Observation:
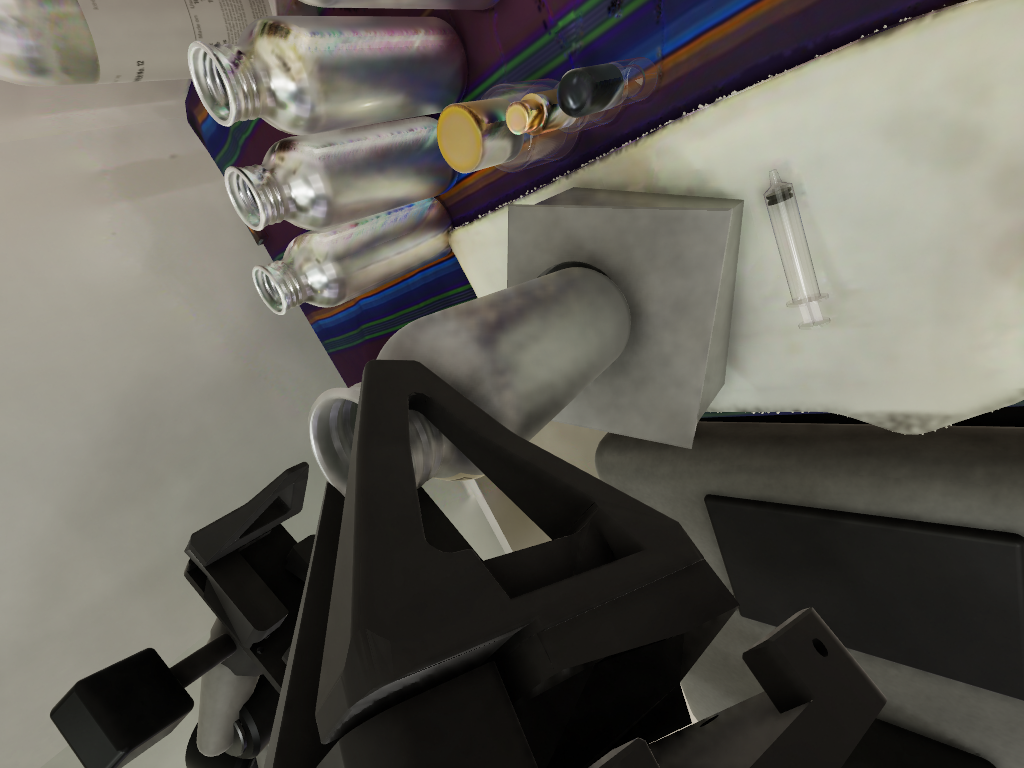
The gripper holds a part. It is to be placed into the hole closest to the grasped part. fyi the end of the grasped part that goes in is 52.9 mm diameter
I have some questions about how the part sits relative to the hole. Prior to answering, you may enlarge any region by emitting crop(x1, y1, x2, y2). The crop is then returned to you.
crop(340, 100, 700, 460)
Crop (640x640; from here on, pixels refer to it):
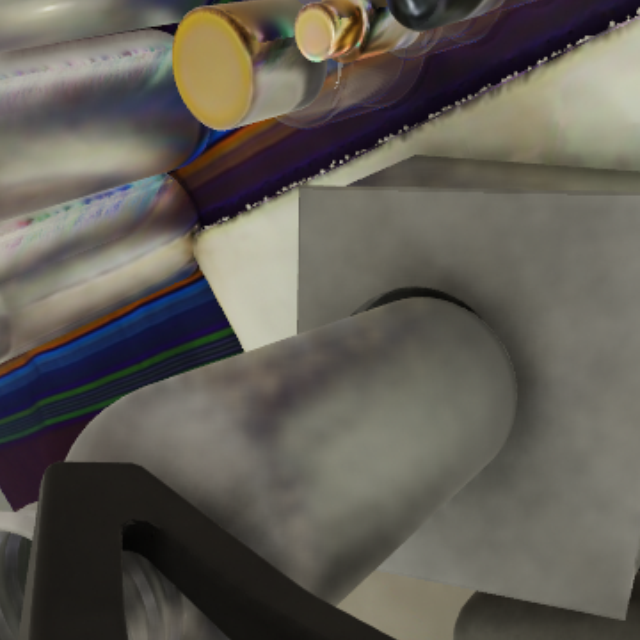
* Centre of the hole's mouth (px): (413, 381)
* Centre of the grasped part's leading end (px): (426, 391)
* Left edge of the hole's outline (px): (328, 373)
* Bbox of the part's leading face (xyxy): [343, 297, 518, 479]
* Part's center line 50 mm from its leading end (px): (348, 440)
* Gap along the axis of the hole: 9.0 mm
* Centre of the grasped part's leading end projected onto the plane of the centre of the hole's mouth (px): (435, 385)
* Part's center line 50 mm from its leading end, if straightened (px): (363, 434)
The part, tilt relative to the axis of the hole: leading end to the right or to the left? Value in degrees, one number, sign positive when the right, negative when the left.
4
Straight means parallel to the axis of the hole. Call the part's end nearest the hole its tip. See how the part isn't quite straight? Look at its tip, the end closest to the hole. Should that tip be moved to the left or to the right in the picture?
Left
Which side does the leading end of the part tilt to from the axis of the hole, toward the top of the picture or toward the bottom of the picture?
Up
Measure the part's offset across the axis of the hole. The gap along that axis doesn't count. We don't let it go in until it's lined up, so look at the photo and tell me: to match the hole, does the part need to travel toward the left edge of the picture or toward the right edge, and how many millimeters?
Toward the left edge, 6.8 mm
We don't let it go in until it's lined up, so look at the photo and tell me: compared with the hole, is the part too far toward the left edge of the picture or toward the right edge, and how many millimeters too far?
Toward the right edge, 6.8 mm
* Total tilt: 5°
